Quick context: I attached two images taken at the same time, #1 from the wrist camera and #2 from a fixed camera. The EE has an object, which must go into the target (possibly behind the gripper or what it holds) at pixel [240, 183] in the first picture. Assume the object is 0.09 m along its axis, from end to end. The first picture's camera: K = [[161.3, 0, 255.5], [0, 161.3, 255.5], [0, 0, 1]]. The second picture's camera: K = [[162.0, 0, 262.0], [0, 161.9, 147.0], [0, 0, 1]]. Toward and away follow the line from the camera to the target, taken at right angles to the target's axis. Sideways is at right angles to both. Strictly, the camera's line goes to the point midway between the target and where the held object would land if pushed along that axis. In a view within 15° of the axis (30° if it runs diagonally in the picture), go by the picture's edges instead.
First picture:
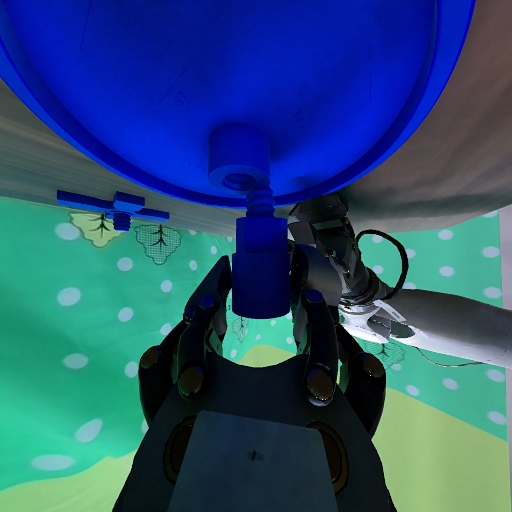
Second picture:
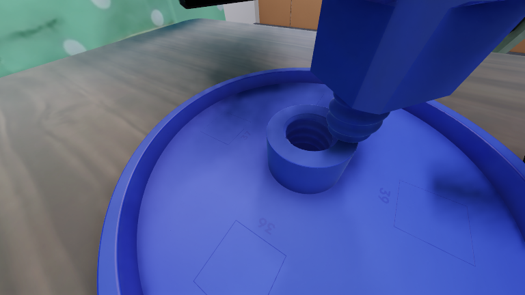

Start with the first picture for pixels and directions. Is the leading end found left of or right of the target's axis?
Right
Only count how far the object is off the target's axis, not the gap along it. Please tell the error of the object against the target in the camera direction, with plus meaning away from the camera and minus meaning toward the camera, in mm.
+7 mm
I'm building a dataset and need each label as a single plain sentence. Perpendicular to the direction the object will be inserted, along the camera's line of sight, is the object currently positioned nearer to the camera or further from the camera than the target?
It is positioned further from the camera.
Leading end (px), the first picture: (260, 189)
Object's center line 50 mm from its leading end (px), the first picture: (260, 254)
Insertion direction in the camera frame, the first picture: [0.00, -1.00, 0.03]
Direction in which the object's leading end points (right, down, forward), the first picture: [0.00, -1.00, 0.02]
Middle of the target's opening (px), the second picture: (311, 130)
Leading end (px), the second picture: (346, 130)
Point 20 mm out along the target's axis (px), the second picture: (319, 94)
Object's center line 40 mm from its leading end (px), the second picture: (395, 30)
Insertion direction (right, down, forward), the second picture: [0.06, 0.65, 0.76]
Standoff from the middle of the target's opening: 1 mm
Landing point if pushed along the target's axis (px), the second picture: (346, 131)
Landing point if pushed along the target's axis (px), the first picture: (260, 188)
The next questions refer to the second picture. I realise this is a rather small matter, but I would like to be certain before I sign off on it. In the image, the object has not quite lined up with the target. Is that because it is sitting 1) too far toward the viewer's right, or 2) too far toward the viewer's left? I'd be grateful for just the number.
1
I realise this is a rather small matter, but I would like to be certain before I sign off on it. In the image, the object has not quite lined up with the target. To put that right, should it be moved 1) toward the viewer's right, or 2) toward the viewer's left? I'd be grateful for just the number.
2
